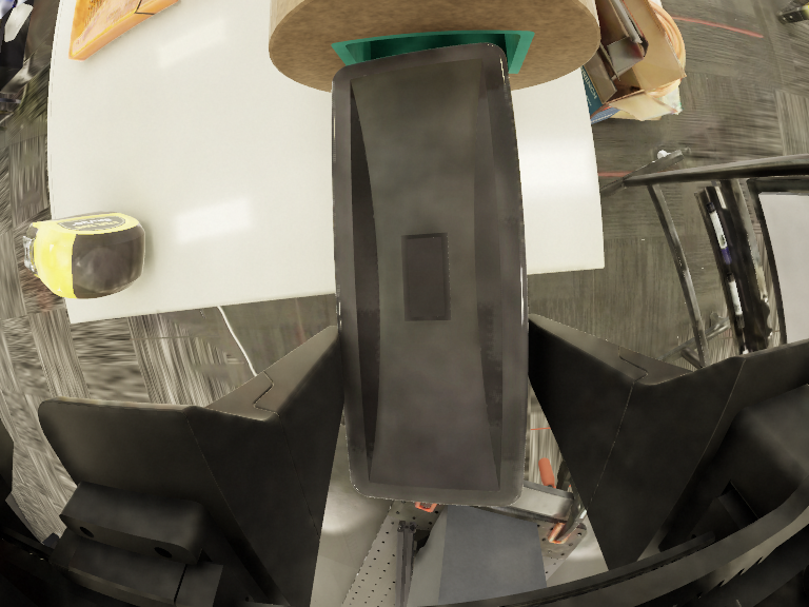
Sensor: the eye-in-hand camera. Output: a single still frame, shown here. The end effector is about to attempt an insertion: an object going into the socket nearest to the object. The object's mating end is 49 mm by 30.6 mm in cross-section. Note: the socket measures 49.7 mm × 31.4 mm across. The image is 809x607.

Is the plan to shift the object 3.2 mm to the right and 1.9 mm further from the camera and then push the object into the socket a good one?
Not yet. Swing the object's rear end 9.7 degrees further from the camera, pivoting on its leading end. Turn it 8.0 degrees clockwise, as seen from its rear end. Then make that move, and push it straight in.

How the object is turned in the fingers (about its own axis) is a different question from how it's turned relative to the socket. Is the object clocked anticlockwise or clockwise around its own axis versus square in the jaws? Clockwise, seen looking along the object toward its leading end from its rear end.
Anticlockwise

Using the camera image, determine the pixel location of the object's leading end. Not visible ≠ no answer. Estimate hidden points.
[426, 74]

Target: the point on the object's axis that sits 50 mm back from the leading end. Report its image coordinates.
[436, 235]

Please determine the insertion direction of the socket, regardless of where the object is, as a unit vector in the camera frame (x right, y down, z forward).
[-0.05, -0.97, -0.23]

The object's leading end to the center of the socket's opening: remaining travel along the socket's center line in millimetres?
7.1 mm

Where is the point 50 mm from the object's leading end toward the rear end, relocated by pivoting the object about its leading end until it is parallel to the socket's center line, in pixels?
[435, 235]

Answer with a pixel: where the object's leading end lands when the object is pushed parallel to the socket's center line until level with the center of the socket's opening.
[425, 54]
